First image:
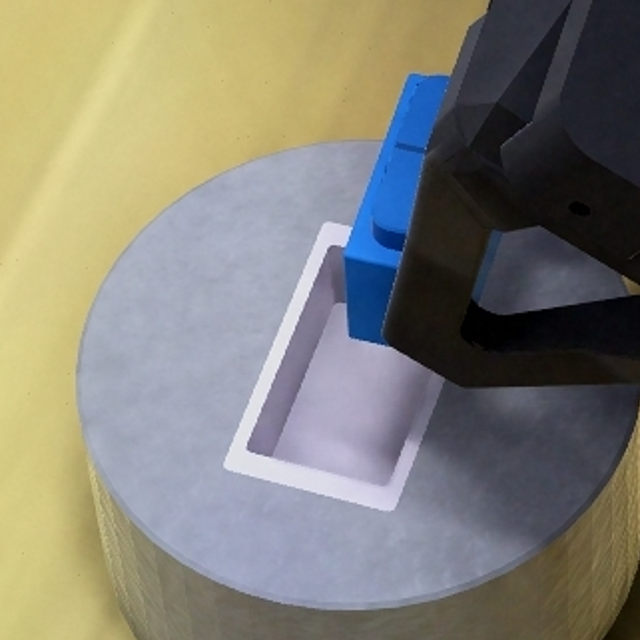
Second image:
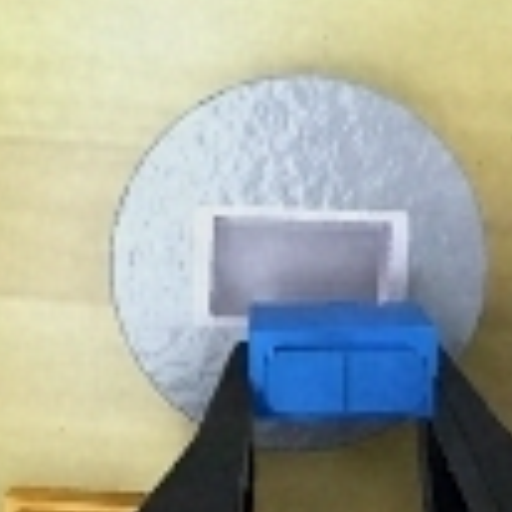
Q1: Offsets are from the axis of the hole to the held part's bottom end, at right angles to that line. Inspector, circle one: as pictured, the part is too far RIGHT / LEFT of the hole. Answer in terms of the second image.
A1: Right
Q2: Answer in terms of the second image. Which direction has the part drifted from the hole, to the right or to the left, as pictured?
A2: It has drifted to the right.
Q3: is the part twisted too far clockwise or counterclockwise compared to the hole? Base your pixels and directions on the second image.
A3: counterclockwise
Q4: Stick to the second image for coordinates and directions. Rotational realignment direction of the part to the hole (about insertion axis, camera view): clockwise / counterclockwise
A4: clockwise
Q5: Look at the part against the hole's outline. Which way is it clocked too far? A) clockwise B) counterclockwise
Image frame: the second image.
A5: B
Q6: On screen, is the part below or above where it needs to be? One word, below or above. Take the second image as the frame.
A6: below
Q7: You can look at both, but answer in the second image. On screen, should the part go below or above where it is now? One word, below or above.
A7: above
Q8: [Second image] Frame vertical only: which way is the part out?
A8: Toward the bottom
